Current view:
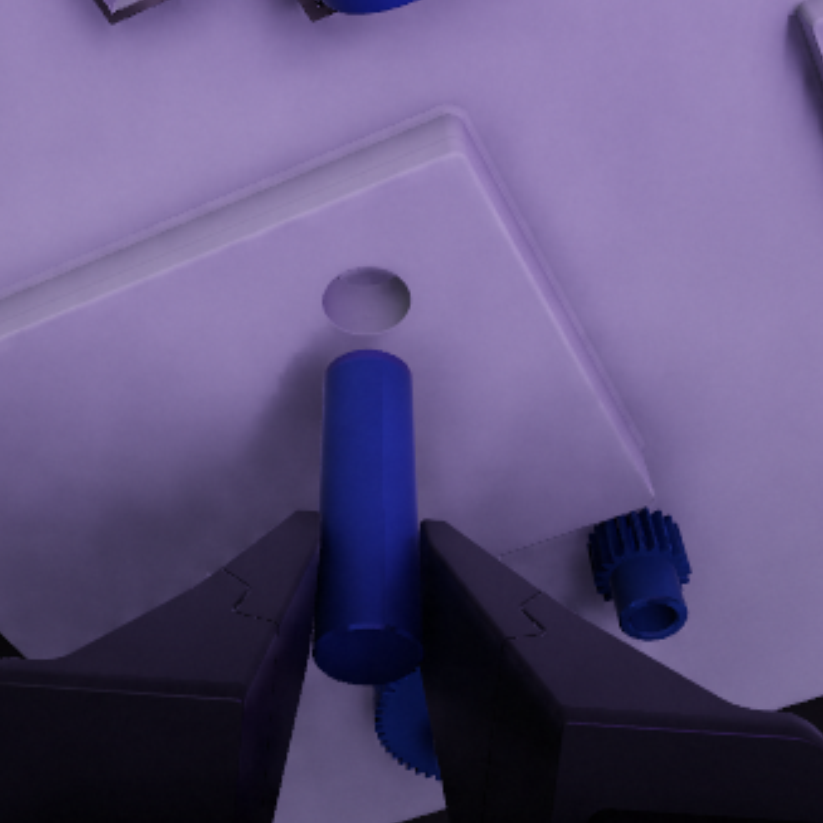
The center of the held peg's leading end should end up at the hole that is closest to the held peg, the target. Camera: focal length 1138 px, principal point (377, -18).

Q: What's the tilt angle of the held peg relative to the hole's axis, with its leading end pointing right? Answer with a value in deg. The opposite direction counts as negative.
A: 2
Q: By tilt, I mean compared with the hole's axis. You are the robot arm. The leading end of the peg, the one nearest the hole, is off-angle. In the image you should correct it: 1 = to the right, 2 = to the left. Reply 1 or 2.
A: 2
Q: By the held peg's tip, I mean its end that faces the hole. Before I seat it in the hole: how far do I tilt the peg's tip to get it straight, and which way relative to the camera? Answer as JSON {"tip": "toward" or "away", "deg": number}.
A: {"tip": "away", "deg": 4}
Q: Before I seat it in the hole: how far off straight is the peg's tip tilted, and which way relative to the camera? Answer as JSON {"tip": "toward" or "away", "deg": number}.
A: {"tip": "toward", "deg": 4}
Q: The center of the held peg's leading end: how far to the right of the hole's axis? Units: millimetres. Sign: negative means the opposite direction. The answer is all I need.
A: 0
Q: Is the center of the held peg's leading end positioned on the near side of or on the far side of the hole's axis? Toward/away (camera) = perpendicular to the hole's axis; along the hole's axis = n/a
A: far side
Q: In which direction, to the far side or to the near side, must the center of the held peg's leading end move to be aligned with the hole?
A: near side
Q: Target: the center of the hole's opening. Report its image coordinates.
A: (366, 302)
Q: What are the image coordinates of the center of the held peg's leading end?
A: (367, 377)
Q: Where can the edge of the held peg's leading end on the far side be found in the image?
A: (369, 406)
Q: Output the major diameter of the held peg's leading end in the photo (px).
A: 88 px
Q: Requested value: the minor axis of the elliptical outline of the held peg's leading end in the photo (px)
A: 59 px
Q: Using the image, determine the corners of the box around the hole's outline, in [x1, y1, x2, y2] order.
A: [322, 268, 410, 334]
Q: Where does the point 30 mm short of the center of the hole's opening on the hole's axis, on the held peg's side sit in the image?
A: (370, 428)
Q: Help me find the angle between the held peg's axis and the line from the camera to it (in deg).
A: 50°
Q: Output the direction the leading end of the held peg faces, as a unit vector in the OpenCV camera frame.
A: [-0.01, -0.52, 0.86]
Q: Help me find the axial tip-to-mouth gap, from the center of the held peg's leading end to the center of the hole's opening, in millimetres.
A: 16 mm
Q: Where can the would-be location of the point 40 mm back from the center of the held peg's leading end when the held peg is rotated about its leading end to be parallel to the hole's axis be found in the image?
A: (374, 583)
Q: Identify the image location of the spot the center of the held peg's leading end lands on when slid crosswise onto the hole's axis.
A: (368, 365)
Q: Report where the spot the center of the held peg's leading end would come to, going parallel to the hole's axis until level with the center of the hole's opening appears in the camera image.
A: (365, 313)
